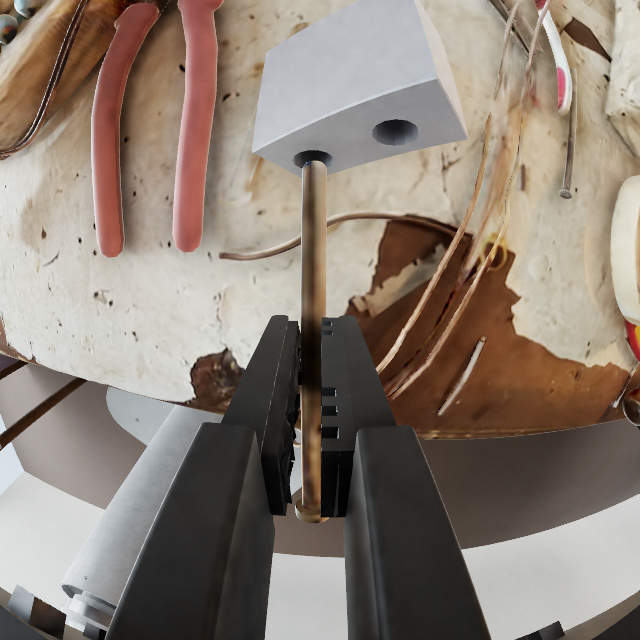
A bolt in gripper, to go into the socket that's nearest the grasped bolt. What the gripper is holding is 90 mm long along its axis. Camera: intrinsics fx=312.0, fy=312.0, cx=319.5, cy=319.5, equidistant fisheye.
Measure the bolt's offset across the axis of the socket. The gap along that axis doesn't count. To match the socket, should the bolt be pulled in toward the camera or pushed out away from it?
Pushed out
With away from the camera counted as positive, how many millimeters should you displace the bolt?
7 mm
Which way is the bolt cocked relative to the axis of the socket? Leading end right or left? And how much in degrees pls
left, 1 deg
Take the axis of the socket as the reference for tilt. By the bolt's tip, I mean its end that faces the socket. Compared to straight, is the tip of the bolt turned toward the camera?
Yes
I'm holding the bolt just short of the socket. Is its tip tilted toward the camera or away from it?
Toward the camera.
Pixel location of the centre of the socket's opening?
(313, 160)
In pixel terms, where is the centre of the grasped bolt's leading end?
(314, 163)
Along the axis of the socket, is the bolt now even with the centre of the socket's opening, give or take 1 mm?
no
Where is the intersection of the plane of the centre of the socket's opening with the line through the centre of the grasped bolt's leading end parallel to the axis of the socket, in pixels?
(315, 145)
